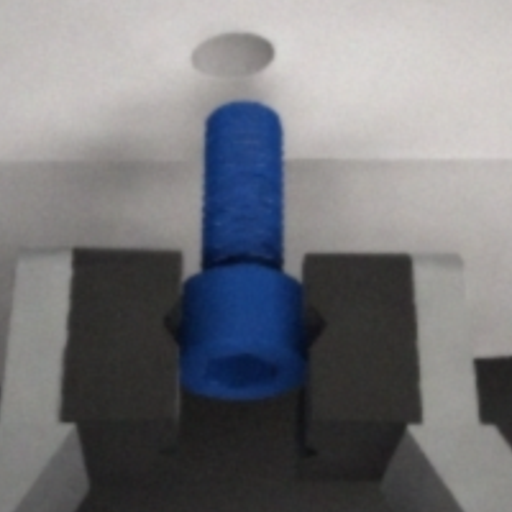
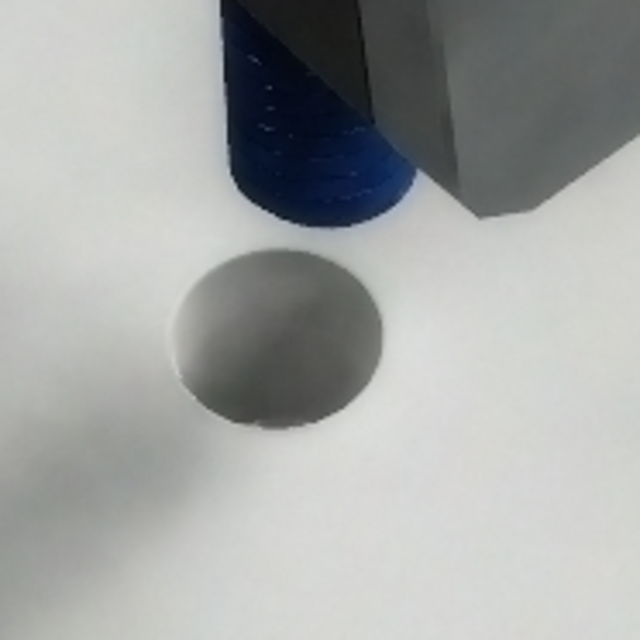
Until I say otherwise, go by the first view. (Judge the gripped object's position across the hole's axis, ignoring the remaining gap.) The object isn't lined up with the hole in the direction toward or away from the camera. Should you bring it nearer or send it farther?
Farther
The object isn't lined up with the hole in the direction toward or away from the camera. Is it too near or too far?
Too near
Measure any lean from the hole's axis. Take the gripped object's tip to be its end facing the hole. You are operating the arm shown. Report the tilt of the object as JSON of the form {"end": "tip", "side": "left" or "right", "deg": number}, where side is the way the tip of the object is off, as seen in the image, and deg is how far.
{"end": "tip", "side": "right", "deg": 7}
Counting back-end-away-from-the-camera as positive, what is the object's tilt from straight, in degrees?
-6 degrees
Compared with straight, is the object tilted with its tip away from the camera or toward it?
It's tilted with its tip away from the camera.
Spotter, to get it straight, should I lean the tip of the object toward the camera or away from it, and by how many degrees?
Toward the camera, 6°
